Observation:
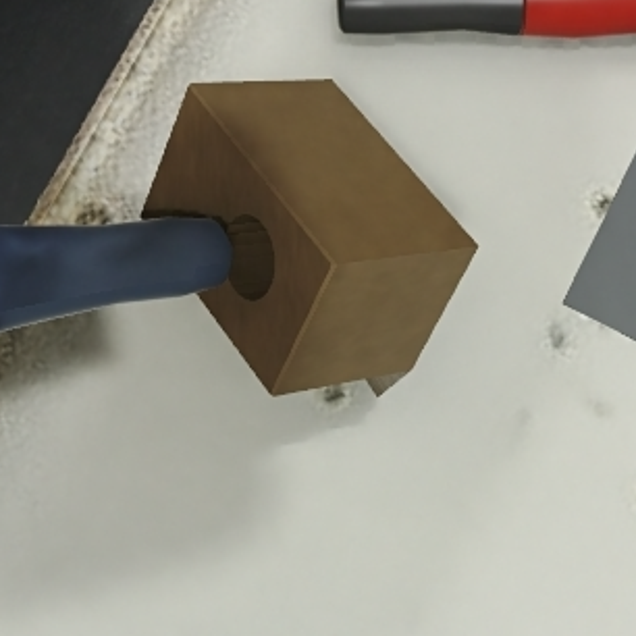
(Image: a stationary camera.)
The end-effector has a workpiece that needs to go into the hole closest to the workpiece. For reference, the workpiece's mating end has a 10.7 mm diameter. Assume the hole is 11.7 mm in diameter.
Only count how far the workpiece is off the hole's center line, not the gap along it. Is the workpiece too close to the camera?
No.
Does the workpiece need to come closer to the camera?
Yes.
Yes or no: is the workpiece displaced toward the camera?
No
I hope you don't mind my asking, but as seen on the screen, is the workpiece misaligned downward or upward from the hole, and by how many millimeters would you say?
Upward, 1.3 mm
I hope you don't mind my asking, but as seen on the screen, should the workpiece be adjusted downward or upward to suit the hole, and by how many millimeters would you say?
Downward, 1.3 mm
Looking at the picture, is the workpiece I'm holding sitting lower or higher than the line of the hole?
higher
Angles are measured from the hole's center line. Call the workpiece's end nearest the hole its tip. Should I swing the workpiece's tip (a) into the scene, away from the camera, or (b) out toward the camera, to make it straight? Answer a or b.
a
